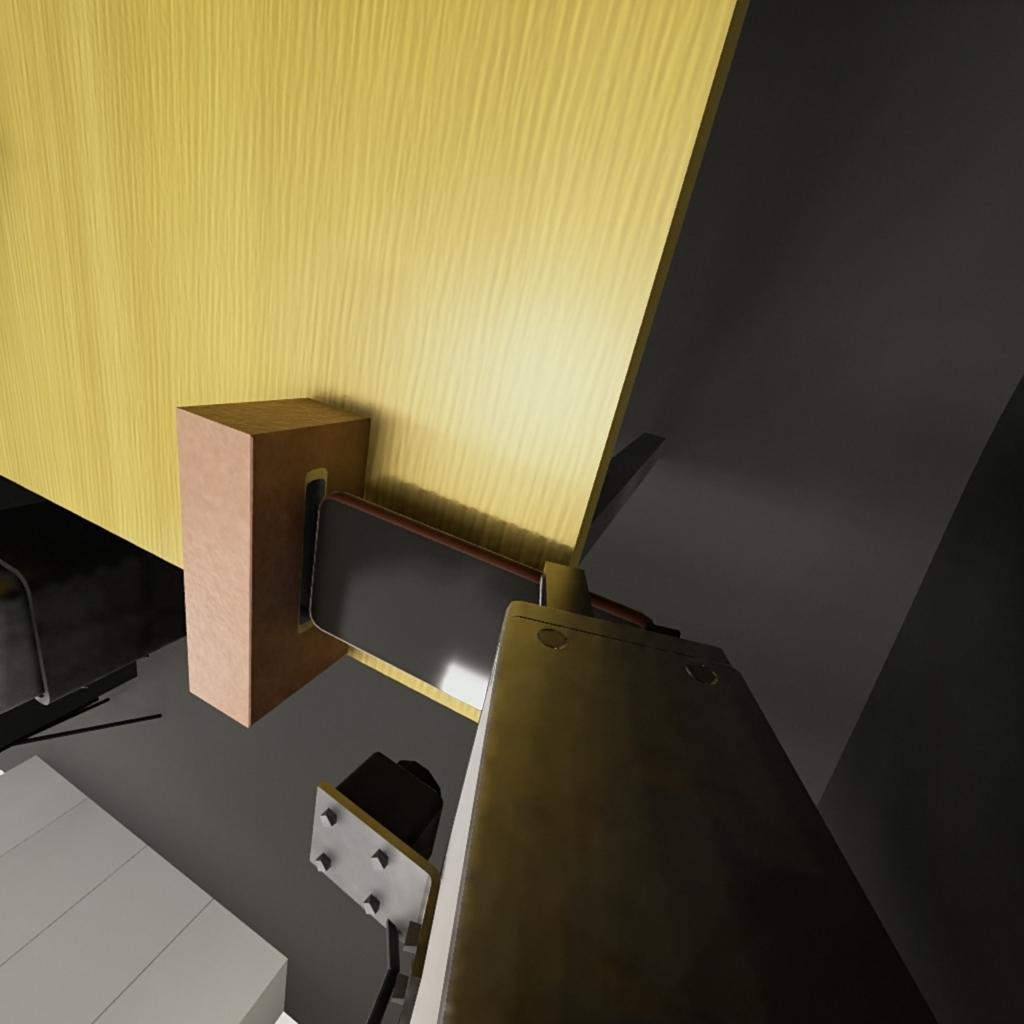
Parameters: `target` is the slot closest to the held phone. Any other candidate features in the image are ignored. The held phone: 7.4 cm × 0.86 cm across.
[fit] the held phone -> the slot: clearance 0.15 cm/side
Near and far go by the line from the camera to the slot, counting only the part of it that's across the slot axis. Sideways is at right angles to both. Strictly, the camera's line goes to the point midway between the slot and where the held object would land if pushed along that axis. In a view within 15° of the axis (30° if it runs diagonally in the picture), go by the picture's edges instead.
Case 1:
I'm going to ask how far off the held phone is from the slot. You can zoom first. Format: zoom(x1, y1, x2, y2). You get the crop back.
zoom(290, 390, 600, 700)
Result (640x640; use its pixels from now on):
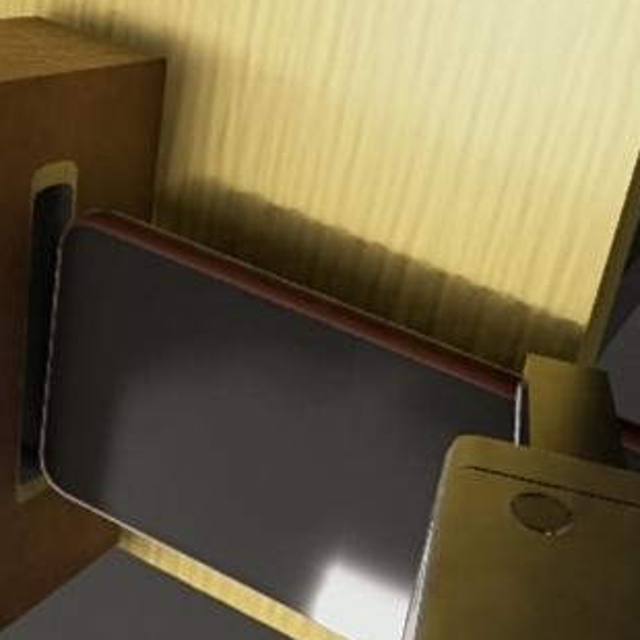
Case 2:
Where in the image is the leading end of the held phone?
x=58, y=345
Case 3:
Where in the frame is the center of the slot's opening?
x=45, y=340
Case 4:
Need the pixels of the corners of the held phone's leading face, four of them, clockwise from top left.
x=58, y=220, x=83, y=212, x=59, y=455, x=35, y=469
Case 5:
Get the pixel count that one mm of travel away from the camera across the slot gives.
2.7
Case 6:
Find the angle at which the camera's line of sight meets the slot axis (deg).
53 deg
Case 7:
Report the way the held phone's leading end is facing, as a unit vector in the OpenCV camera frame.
[-0.90, -0.34, 0.27]
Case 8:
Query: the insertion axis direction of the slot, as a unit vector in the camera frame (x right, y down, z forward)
[-0.90, -0.32, 0.30]
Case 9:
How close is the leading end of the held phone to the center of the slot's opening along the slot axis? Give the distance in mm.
2.0 mm
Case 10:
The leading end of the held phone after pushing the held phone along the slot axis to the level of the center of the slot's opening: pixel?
x=51, y=342
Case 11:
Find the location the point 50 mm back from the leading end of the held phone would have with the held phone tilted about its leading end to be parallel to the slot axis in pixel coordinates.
x=236, y=426
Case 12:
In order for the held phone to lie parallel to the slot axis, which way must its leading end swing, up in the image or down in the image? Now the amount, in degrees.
0 deg
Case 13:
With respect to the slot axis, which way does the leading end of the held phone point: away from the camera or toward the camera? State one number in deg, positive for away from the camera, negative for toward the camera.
-2
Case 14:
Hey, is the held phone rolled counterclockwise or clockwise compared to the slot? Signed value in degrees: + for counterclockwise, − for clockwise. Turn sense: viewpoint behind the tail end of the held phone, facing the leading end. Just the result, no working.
-1
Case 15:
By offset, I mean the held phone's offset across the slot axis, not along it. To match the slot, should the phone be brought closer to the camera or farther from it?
Closer
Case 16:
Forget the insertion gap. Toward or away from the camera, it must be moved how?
Toward the camera
